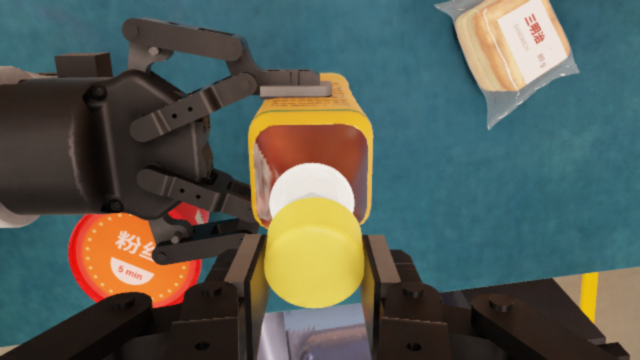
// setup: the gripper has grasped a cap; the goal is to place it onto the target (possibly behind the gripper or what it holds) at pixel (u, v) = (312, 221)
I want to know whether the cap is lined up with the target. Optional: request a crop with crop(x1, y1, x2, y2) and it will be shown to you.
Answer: crop(250, 150, 420, 320)
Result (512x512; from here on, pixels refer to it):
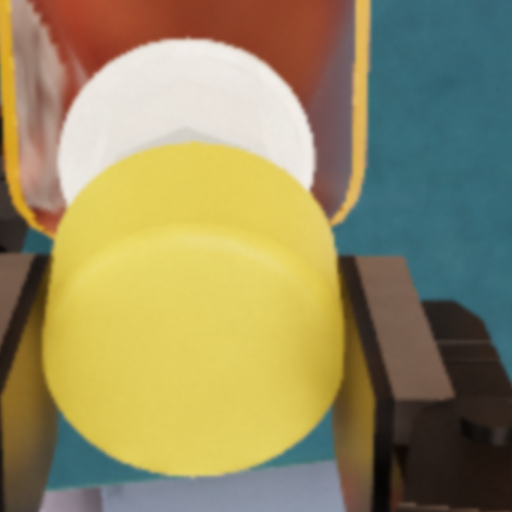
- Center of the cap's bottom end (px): [194, 266]
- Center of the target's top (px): [187, 216]
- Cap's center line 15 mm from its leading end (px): [194, 348]
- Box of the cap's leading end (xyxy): [52, 142, 335, 380]
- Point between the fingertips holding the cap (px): [195, 365]
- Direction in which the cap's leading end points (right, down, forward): [-0.01, -0.44, 0.90]
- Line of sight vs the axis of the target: 24°

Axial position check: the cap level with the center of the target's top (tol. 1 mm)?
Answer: No
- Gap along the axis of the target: 13.4 mm
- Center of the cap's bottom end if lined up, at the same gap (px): [187, 266]
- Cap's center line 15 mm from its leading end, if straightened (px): [195, 331]
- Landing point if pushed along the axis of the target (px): [193, 216]

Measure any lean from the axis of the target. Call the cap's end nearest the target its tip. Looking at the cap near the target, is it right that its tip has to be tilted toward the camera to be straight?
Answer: No

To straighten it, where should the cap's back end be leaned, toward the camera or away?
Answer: It should be leaned toward the camera.

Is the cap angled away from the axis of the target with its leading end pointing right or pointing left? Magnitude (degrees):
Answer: 0°
